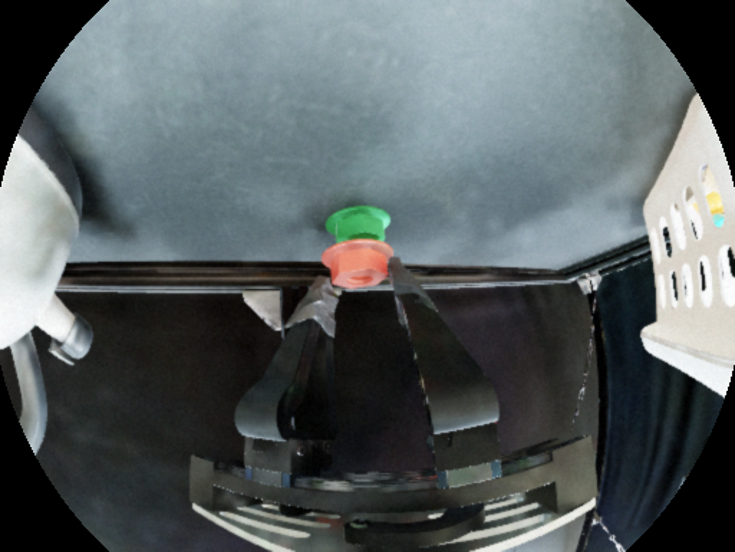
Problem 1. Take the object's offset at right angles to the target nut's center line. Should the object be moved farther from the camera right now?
Yes
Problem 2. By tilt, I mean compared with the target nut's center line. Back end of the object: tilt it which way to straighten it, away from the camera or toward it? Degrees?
Away from the camera, 5°
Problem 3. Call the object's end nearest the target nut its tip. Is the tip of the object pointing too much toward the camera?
No
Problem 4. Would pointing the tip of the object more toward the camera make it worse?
No
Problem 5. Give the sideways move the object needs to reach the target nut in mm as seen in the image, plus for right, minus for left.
+2.1 mm
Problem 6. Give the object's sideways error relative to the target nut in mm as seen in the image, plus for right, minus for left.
-2.1 mm
